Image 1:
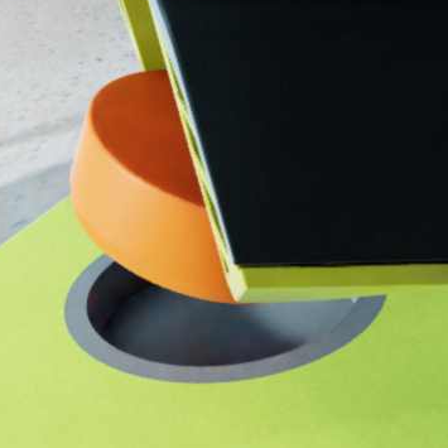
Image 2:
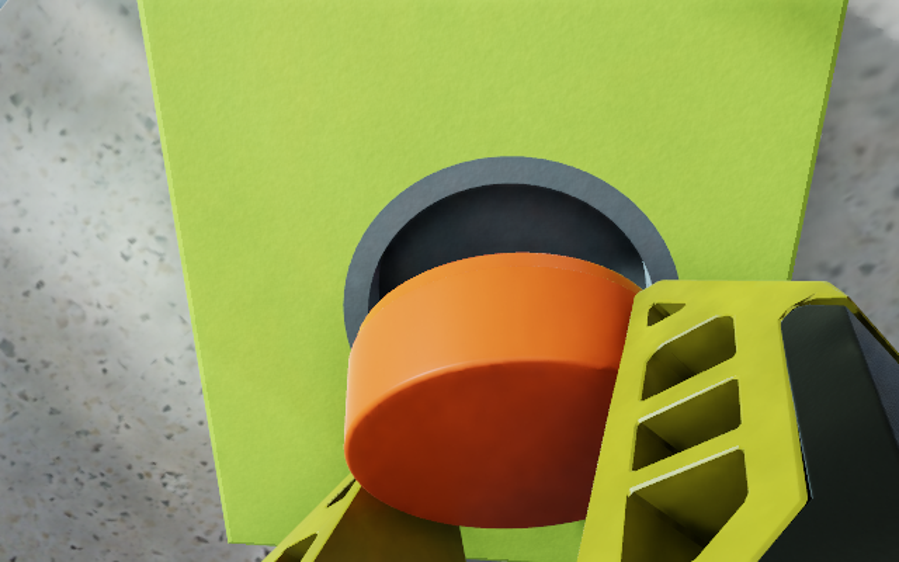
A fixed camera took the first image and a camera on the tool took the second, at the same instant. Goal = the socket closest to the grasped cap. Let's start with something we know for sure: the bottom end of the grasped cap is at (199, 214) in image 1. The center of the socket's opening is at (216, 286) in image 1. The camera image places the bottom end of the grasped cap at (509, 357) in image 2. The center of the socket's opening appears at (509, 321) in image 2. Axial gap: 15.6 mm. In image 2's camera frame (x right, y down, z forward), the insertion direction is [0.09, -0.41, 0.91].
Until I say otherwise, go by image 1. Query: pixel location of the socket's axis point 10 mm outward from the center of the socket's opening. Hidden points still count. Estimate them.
(208, 242)
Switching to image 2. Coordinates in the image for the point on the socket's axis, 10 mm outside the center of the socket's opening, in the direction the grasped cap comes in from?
(507, 348)
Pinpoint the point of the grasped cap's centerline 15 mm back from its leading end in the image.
(515, 440)
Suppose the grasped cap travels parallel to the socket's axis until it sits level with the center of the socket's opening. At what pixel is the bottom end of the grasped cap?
(511, 314)
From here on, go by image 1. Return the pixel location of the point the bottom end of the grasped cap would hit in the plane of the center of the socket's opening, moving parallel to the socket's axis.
(211, 284)
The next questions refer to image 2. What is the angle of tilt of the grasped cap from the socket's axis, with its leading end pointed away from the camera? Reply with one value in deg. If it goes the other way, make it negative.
-24.4
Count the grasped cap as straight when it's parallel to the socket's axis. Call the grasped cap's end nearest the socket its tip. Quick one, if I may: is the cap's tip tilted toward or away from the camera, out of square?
Toward
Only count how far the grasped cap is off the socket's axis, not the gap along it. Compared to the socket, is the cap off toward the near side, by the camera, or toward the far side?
Toward the near side, 1.4 mm.
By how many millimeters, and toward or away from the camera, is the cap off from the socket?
1.4 mm toward the camera.
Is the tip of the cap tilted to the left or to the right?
The tip is tilted to the left.
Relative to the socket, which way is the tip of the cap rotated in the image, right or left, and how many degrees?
Left, 5.4 degrees
